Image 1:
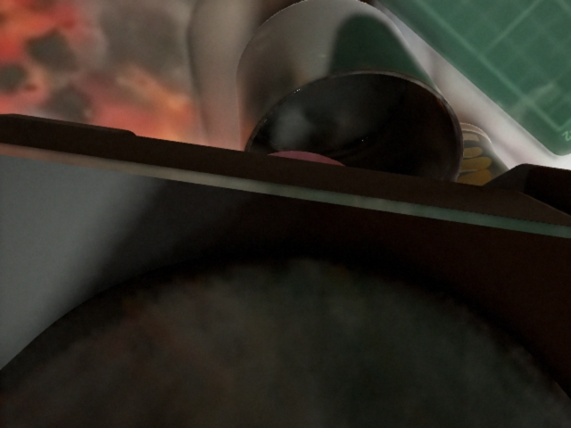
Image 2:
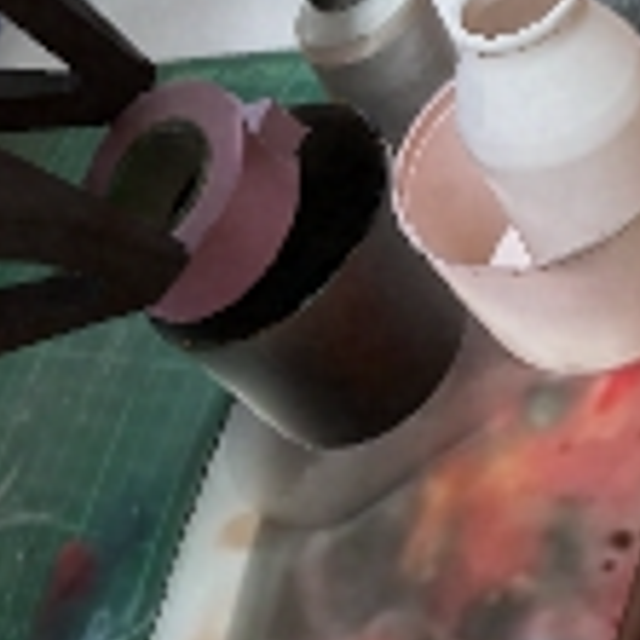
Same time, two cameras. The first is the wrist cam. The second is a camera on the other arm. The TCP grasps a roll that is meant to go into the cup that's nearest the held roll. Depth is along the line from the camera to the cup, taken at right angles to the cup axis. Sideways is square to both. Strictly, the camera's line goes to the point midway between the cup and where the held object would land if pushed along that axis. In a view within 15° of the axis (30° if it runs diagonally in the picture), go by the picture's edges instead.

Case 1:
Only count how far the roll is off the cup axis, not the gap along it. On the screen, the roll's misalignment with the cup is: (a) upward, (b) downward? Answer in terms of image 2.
(b) downward
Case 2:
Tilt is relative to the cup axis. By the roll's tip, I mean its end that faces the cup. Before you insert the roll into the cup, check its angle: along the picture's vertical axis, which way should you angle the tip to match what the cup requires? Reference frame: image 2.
Down
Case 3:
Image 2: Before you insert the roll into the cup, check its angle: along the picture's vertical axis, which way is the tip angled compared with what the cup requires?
Up
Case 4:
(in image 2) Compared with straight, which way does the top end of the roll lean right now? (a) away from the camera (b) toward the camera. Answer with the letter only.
b
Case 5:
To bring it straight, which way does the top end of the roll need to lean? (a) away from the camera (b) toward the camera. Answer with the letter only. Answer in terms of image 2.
a
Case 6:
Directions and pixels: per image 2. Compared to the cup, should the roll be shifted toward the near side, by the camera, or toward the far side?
Toward the far side, 16.8 mm.
